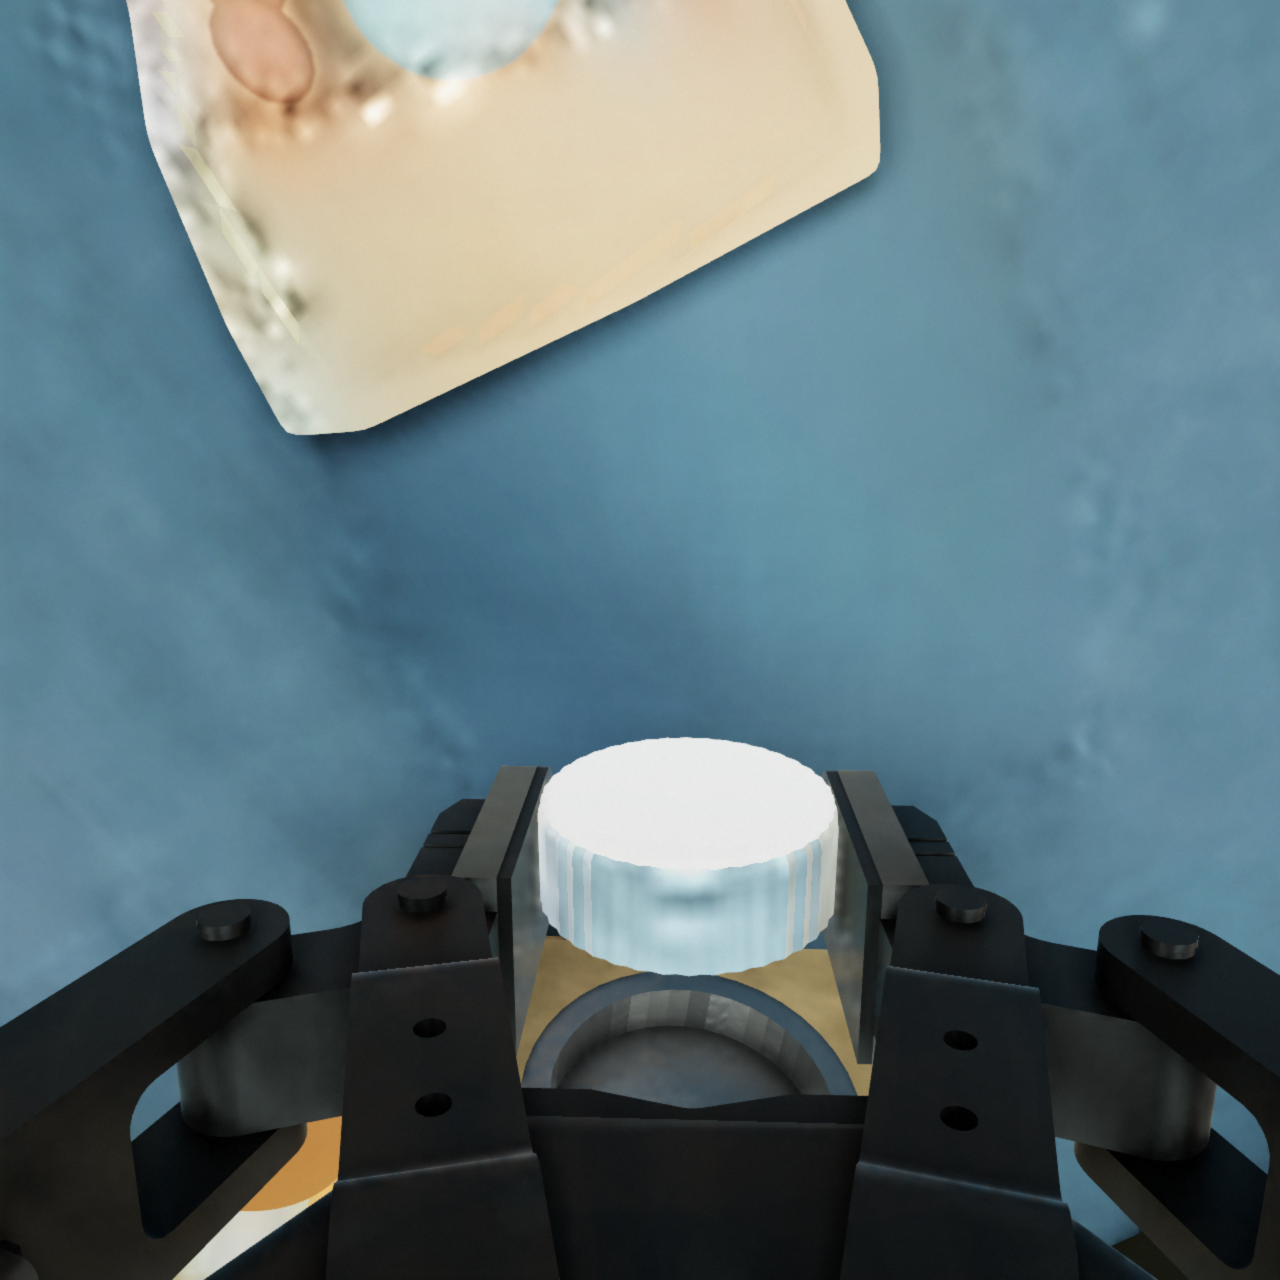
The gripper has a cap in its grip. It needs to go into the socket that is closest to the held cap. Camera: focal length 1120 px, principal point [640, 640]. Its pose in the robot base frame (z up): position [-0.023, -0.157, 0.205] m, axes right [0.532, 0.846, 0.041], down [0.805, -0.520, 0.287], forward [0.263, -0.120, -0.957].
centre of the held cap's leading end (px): [686, 889]
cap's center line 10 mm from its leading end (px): [687, 822]
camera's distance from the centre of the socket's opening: 17.9 cm
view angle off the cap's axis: 59 degrees
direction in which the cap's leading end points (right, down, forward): [0.00, 0.95, 0.31]
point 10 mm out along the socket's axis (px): [701, 1056]
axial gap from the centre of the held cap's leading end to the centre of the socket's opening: 38.1 mm
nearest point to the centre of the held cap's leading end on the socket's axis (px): [730, 912]
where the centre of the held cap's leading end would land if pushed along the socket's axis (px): [654, 1079]
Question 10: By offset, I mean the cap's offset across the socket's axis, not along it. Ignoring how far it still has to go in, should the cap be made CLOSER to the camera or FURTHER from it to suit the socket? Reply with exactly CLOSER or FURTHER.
CLOSER
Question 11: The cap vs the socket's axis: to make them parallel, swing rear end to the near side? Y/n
yes
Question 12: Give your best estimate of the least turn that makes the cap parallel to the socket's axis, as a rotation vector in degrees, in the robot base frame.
[6, 11, -6]
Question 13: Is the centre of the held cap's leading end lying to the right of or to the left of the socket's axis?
left
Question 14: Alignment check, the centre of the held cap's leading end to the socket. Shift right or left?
right
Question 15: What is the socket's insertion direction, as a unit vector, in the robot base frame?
[0.77, -0.60, -0.24]
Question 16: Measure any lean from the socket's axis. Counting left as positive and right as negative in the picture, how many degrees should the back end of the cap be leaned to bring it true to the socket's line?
-8°
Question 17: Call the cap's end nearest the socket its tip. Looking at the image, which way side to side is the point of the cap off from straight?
Right
